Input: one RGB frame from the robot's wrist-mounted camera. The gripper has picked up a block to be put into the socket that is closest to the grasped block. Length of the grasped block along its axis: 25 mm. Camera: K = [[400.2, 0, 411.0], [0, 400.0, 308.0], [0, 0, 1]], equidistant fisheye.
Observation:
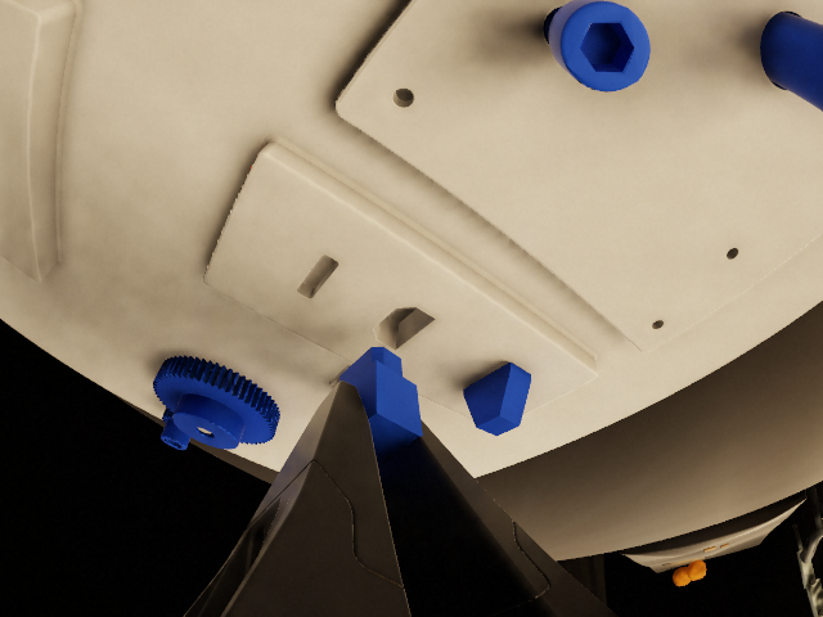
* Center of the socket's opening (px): (399, 327)
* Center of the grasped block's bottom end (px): (367, 369)
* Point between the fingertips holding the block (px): (374, 408)
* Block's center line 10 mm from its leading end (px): (367, 398)
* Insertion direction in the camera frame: [0.09, -0.72, 0.69]
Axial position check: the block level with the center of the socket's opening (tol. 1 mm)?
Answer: No
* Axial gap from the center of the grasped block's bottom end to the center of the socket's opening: 15 mm
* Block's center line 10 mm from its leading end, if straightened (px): (361, 403)
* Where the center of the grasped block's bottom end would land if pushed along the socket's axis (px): (376, 325)
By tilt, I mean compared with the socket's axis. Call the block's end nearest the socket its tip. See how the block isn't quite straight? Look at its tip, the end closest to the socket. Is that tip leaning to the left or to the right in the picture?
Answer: Left
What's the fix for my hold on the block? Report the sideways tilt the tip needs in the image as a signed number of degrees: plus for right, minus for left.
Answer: 7.3°
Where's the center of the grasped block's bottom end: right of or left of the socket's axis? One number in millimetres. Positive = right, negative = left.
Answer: -6
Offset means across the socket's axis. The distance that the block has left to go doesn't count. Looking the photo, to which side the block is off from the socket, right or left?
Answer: Left
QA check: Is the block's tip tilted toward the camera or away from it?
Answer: The tip is tilted 14.0° away from the camera.
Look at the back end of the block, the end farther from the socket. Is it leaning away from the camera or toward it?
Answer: Toward it
